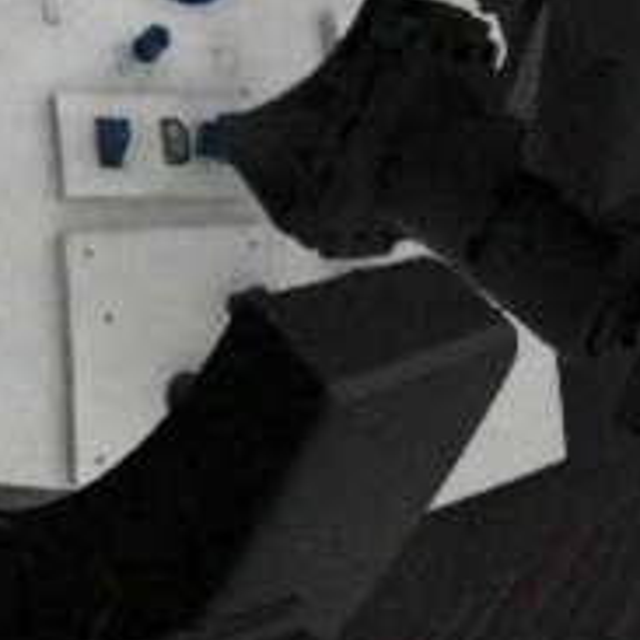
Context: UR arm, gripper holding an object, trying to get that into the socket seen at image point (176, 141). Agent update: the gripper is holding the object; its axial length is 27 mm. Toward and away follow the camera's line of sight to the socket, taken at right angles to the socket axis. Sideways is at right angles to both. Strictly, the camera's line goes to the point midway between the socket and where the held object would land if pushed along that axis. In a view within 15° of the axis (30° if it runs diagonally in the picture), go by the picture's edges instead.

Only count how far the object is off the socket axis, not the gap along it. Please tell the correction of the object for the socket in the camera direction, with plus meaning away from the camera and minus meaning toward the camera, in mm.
-11.3 mm
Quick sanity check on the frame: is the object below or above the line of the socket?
Below
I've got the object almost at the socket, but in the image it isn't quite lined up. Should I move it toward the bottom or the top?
top
